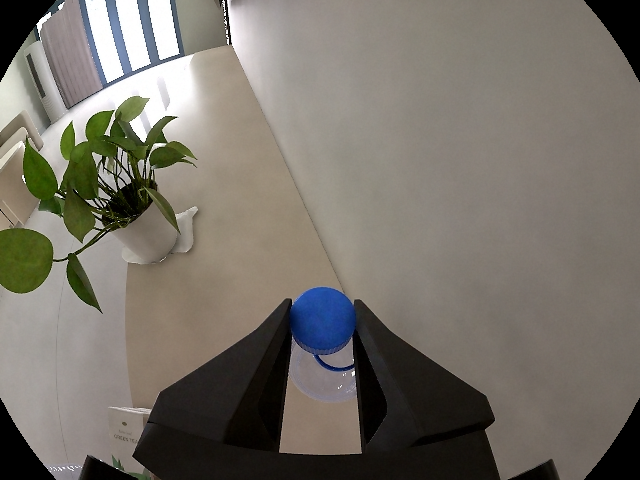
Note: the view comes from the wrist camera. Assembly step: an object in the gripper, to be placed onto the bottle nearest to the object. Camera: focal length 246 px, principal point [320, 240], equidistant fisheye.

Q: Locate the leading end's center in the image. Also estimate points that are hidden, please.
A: [322, 324]
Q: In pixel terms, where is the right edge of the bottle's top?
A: [368, 338]
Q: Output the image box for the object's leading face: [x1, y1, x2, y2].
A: [290, 295, 353, 355]
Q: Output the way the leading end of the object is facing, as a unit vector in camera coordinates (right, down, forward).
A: [-0.01, 0.58, 0.82]
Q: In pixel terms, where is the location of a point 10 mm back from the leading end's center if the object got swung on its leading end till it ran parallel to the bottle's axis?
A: [323, 318]
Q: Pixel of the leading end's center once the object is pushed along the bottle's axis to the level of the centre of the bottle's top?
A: [321, 327]
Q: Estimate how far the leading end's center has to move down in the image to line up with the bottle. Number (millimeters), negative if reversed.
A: 6
